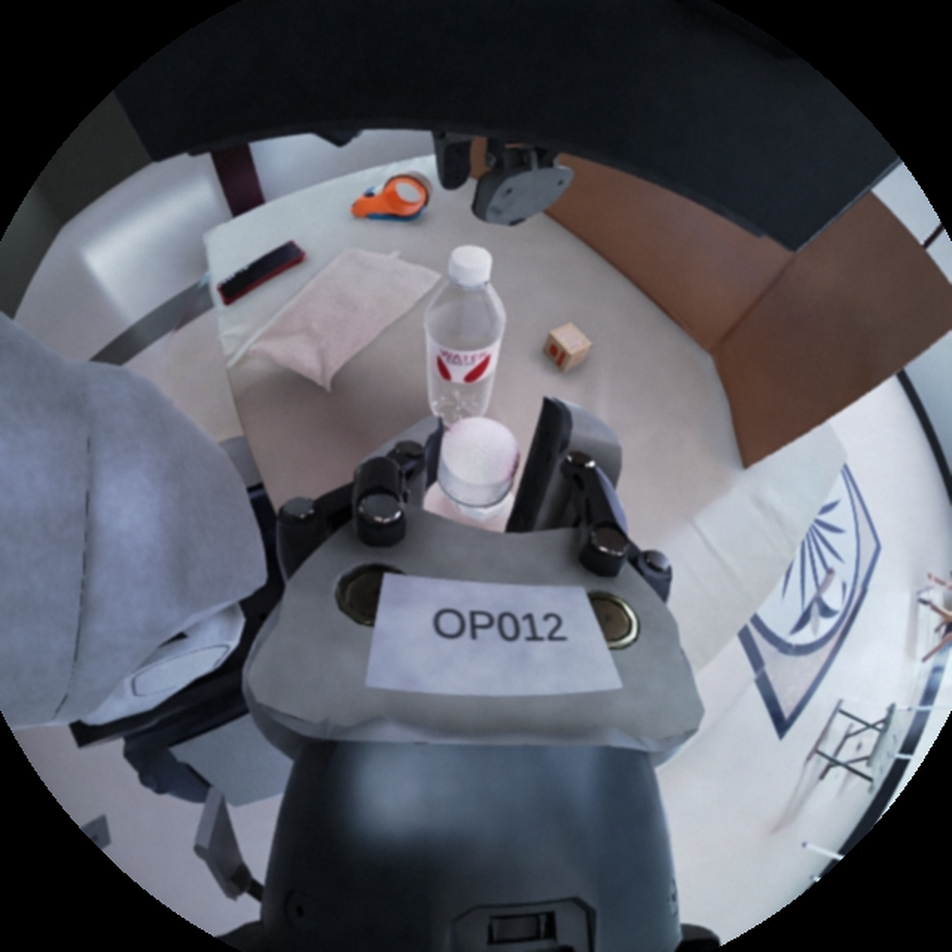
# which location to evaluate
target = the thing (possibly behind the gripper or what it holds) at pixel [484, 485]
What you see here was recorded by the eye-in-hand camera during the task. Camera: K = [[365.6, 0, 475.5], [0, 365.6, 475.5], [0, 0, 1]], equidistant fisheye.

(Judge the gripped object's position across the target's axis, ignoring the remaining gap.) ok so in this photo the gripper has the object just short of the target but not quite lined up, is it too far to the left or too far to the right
too far to the left
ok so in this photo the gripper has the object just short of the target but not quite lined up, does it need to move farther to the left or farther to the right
farther to the right
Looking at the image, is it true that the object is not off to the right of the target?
Yes
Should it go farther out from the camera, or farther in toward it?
Farther out from the camera, 2.7 mm.
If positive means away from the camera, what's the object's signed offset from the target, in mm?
-2.7 mm
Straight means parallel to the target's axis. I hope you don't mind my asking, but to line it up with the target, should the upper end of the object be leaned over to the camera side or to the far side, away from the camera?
Camera side
